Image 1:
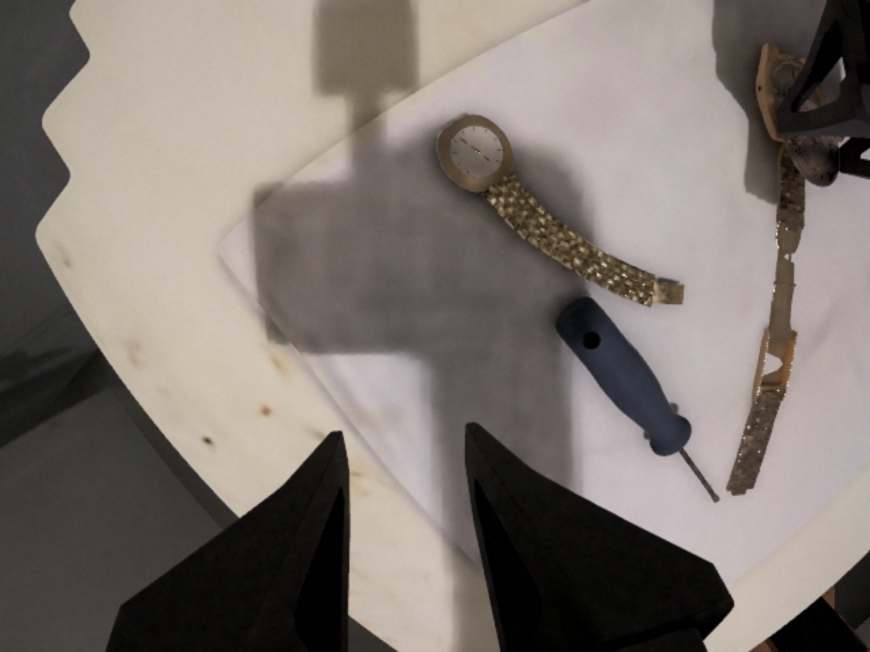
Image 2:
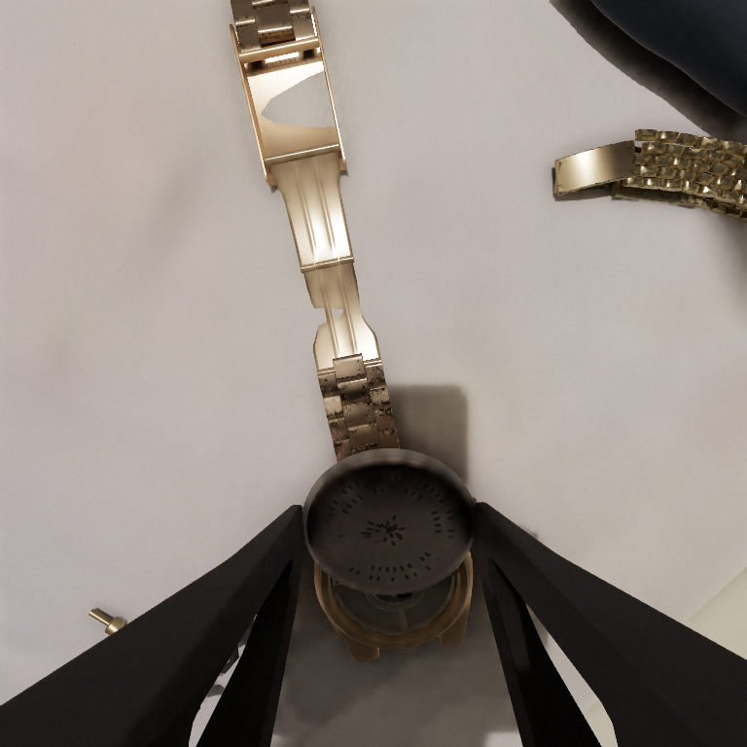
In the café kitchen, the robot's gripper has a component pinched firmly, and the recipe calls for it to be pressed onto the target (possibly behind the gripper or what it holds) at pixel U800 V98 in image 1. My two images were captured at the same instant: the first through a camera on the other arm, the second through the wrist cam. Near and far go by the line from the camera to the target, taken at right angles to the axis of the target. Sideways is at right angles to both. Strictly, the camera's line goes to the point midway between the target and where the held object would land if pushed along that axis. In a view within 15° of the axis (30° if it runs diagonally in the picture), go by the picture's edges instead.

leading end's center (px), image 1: [811, 140]
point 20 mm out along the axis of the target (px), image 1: [823, 91]
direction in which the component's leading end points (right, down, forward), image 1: [-0.05, -0.05, 1.00]
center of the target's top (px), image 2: [394, 584]
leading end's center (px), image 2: [388, 524]
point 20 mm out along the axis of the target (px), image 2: [398, 635]
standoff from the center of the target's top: 0.0099 m
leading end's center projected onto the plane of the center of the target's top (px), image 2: [387, 507]
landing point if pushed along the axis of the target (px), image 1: [799, 142]
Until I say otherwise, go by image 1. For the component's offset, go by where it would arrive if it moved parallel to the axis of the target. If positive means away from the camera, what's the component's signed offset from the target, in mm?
-13.7 mm
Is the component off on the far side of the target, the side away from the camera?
No
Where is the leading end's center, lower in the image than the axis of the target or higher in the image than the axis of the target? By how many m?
lower, 0.0245 m
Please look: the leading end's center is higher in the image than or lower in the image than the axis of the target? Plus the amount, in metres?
lower, 0.0245 m
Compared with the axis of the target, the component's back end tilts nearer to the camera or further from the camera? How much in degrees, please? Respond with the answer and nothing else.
further, 6°
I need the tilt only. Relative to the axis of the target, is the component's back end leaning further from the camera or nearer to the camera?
further
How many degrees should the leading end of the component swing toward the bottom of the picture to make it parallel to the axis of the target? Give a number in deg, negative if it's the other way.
-7
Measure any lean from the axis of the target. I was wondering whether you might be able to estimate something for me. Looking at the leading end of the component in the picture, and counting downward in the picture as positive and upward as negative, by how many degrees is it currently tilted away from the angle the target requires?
+7°
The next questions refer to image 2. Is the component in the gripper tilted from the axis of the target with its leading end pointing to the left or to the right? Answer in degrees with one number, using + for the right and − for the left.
1
